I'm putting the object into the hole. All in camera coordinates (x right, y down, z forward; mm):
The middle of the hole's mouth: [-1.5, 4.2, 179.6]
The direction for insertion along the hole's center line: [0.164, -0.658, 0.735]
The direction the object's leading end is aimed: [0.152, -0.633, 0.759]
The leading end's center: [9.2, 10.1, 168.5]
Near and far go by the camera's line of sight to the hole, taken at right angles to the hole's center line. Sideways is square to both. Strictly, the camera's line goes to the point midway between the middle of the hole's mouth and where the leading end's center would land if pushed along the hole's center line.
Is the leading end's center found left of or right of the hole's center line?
right
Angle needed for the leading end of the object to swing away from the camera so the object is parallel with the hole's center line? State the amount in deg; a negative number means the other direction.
-2
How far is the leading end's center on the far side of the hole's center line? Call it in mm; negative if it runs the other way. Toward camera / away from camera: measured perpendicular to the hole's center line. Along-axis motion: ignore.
-4.6
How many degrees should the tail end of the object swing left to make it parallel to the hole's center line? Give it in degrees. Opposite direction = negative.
0
